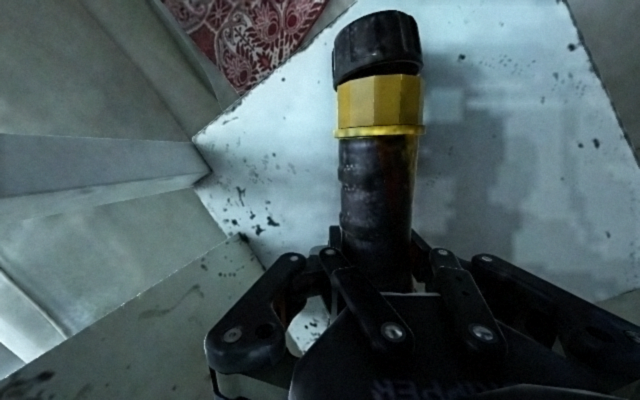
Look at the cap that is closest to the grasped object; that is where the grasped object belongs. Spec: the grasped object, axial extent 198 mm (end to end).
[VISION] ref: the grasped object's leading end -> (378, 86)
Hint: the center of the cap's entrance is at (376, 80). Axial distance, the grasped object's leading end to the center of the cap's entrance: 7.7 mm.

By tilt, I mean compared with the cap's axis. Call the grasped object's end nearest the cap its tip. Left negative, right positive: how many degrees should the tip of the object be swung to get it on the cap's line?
-8°
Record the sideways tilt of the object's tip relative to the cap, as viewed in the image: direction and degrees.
Right, 8°
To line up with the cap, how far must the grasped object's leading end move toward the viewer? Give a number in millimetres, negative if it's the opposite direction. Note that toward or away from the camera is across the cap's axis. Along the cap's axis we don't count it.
-15.1
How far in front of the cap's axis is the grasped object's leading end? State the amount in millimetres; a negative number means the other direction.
+15.1
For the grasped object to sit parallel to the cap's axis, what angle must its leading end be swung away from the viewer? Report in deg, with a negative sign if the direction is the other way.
+5
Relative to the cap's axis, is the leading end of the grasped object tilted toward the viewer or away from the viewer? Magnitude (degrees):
Toward, 5°
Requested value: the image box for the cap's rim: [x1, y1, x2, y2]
[337, 61, 419, 94]
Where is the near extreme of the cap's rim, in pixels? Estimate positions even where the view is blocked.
(374, 65)
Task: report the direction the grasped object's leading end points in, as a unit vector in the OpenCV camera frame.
[-0.04, -0.97, -0.25]
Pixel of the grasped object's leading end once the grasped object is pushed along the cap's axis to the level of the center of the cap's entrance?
(377, 71)
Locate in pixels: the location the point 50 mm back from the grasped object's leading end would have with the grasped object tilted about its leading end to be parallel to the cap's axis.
(388, 178)
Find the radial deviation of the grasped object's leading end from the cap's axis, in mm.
15.1 mm
